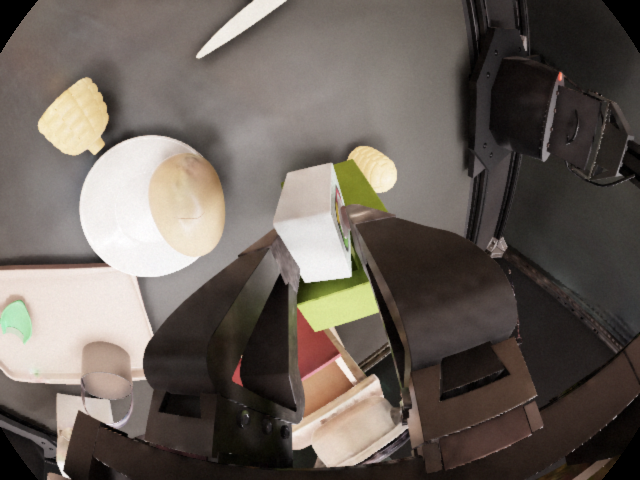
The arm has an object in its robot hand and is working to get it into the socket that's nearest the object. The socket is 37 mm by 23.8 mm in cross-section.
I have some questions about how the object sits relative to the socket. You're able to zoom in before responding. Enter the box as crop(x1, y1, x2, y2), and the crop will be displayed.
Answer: crop(240, 170, 410, 340)
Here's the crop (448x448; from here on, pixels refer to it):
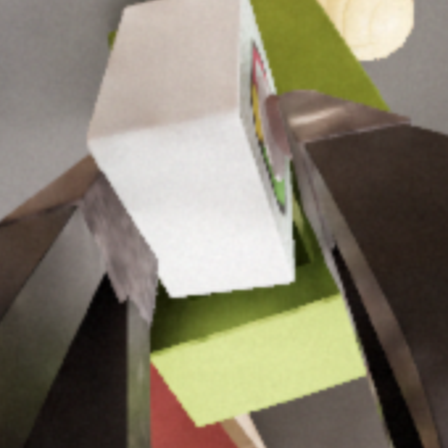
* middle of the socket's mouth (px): x=230, y=206
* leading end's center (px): x=235, y=213
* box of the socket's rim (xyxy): [159, 128, 318, 302]
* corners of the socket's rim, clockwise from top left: x=159, y=163, x=267, y=128, x=318, y=259, x=186, y=302
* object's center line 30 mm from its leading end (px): x=184, y=83
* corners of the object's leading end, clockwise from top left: x=187, y=156, x=289, y=138, x=295, y=286, x=171, y=301
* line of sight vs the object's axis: 44°
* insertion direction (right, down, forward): [0.26, 0.68, 0.69]
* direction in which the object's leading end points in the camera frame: [0.28, 0.68, 0.68]
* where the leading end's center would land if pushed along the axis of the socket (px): x=239, y=226
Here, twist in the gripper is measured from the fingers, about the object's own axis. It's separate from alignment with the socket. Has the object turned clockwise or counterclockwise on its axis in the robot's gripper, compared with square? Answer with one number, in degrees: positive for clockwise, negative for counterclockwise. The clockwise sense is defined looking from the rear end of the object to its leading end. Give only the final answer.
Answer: 7
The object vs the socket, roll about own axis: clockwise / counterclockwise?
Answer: clockwise
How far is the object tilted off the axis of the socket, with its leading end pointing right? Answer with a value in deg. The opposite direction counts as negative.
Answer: 1
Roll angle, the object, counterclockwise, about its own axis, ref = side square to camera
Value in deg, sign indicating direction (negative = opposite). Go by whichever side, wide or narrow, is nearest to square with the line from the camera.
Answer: -17
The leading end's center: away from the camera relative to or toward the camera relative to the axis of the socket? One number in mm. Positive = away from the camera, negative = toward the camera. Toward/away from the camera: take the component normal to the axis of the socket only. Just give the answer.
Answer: -5.4
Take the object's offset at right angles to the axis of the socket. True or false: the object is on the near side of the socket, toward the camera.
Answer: True
